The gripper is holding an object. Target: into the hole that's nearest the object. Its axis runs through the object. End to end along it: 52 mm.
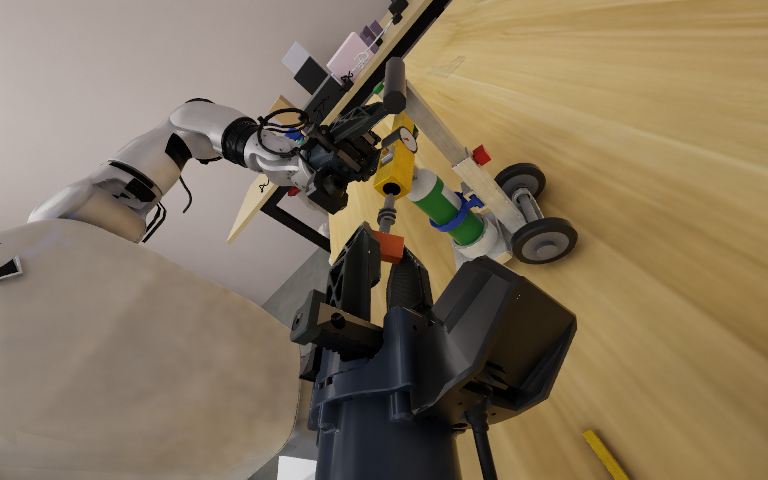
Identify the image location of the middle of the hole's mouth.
(391, 189)
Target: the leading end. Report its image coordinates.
(391, 194)
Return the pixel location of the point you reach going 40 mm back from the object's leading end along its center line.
(382, 240)
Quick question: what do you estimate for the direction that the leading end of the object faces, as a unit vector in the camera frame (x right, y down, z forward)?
[0.15, -0.81, 0.57]
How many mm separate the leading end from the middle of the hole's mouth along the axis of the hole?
6.1 mm
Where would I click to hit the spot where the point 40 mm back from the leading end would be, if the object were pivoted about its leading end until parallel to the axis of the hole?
(383, 240)
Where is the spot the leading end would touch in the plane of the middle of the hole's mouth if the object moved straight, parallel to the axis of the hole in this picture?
(392, 187)
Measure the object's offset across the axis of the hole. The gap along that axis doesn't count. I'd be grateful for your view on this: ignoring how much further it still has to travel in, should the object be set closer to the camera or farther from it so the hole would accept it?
farther
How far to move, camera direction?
1.9 mm away from the camera.
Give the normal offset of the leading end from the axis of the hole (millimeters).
1.9 mm
